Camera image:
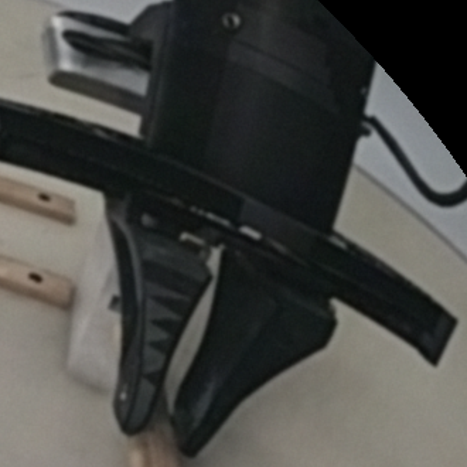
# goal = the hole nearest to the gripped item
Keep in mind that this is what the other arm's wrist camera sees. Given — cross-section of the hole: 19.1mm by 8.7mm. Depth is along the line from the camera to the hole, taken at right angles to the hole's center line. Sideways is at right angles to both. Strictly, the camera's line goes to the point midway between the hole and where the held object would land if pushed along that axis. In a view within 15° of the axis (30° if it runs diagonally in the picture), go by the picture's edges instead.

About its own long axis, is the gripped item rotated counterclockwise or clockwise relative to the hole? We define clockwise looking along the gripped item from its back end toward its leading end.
clockwise

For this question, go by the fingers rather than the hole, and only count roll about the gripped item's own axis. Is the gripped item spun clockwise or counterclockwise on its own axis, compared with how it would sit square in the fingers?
clockwise

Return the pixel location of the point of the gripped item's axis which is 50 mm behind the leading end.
(149, 423)

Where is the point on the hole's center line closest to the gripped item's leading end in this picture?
(132, 334)

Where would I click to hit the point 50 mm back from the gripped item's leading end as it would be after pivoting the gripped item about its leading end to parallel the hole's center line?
(128, 429)

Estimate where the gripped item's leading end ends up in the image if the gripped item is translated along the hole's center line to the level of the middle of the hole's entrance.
(133, 311)

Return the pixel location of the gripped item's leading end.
(133, 334)

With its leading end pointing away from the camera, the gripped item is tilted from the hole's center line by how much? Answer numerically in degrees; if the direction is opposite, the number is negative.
+5

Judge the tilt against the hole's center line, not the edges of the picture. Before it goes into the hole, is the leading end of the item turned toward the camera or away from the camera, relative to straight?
away

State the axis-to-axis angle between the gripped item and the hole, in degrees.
10°
